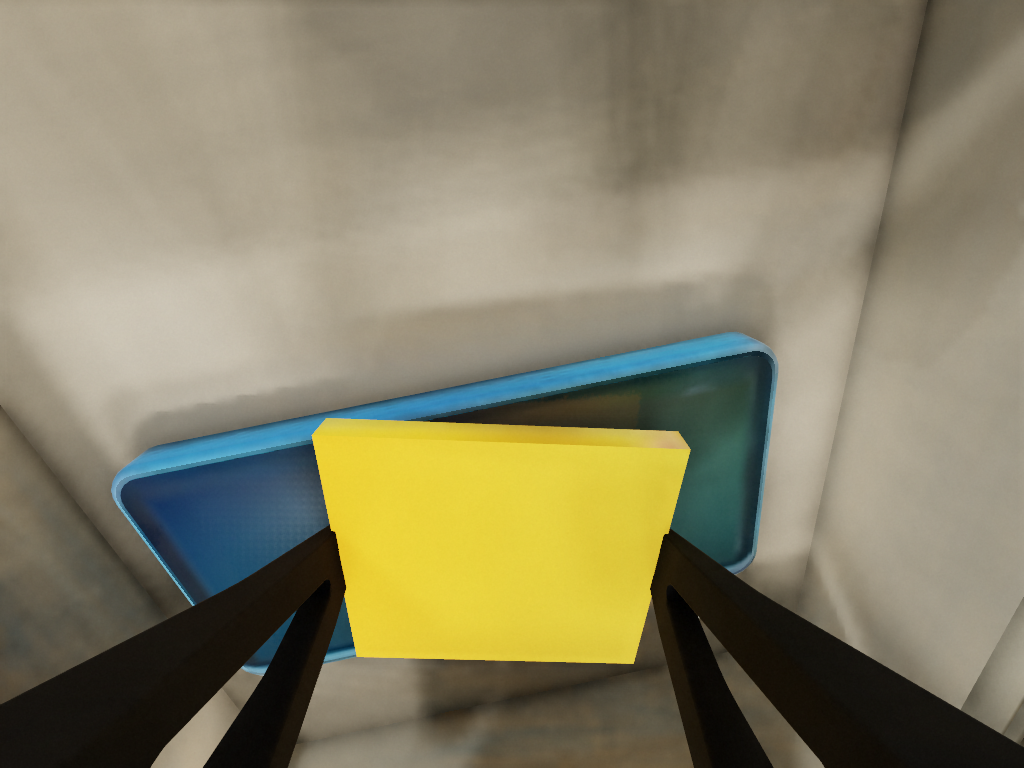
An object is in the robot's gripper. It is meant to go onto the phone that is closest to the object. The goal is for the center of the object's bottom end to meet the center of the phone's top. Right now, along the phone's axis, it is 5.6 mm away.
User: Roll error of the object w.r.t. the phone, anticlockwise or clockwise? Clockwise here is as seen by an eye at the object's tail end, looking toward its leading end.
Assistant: Clockwise
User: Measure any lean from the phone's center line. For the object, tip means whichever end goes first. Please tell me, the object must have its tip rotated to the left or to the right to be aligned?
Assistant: To the left.
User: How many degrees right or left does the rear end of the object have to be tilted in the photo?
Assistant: 6.7° right.
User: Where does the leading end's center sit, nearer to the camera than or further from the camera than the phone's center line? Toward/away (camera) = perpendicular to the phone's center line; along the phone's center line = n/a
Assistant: Nearer
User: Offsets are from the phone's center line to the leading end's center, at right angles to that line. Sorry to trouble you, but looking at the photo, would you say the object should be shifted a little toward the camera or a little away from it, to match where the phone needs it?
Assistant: away
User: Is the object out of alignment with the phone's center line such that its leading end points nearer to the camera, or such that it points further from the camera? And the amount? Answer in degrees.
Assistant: Nearer, 0.4°
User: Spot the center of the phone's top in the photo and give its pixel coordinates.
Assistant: (481, 534)
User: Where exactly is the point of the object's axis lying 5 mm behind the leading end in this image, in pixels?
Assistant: (498, 560)
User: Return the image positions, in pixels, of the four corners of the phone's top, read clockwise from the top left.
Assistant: (89, 477), (786, 338), (756, 573), (246, 684)
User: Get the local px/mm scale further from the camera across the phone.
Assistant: 2.7
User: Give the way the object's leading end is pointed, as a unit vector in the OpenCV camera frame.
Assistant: [0.01, -0.42, 0.91]
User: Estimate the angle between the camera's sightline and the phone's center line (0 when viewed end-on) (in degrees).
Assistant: 44.4°
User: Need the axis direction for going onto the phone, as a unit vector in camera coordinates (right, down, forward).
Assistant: [-0.11, -0.41, 0.91]
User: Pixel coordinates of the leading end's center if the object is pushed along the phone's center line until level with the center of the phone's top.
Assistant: (497, 530)
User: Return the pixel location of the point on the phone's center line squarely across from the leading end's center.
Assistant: (481, 549)
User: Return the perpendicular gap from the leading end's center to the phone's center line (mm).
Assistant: 4.9 mm
